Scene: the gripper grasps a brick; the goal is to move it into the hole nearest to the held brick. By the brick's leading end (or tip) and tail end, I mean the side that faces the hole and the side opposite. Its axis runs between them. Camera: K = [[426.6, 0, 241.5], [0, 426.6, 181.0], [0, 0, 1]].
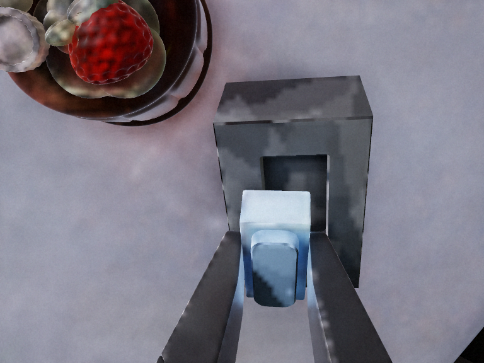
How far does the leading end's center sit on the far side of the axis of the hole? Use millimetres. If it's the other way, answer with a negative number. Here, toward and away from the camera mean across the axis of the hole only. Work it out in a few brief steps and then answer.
Leading end at (276, 233), hole at (295, 206)
Gap along the axis ≈ 12.0 mm
Pushed straight in, it lands at (277, 204)
Its miss has a component of 0.7 px towards the camera
Scale that way ≈ 2.75 px/mm
Offset = 0.7 / 2.75 = 0.3 mm
Answer: -0.3

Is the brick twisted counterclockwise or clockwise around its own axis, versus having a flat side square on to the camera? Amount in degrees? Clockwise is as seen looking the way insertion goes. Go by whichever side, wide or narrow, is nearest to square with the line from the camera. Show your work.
Across its leading end, its midline runs from (245, 232) to (307, 234)
Square to the camera, that would run from (245, 231) to (307, 234)
So it's rolled about 1° counterclockwise
Answer: Counterclockwise, 1 degree

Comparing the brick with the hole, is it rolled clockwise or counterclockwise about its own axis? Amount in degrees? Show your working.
Across its leading end, its midline runs from (245, 232) to (307, 234)
Matched to the hole, that would run from (246, 233) to (307, 232)
So it's rolled about 3° clockwise
Answer: Clockwise, 3 degrees

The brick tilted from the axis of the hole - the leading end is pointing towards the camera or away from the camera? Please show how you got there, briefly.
Leading end at (276, 233)
10 mm back along its center line: (275, 264)
If it were straight, that would be at (274, 260)
The difference has a component of 4.3 px away from the camera
At about 2.89 px/mm, that's 4.3 / 2.89 = 1.5 mm
Its tail end leans asin(1.5 / 10) = 9° that way, so its leading end points towards the camera
Answer: Towards

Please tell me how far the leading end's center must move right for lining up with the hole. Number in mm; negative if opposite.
5.1

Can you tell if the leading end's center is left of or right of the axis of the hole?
Left

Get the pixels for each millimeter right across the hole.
3.5

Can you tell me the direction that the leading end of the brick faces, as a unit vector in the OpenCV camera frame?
[0.09, -0.69, 0.72]

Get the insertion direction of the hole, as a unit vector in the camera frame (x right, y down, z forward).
[0.10, -0.57, 0.81]

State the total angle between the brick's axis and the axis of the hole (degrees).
9 degrees
